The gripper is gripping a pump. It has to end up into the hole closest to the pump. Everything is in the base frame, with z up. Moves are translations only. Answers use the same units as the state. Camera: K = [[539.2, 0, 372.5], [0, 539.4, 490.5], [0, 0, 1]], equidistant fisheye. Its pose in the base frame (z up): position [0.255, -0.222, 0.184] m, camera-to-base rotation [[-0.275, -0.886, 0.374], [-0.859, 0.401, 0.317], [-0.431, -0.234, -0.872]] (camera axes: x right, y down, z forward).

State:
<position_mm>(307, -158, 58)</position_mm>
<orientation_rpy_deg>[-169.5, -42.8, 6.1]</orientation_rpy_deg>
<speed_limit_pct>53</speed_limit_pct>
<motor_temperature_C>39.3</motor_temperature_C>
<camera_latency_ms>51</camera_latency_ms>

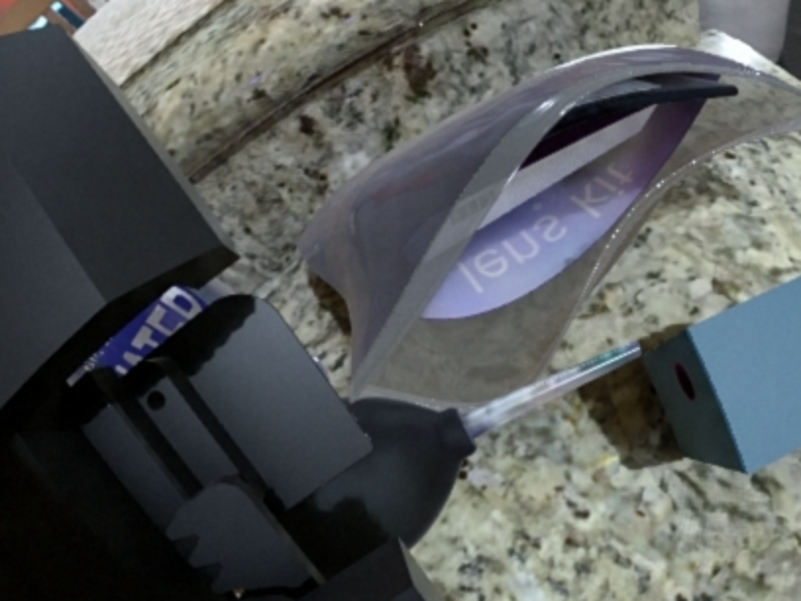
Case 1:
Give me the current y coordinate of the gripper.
-158 mm
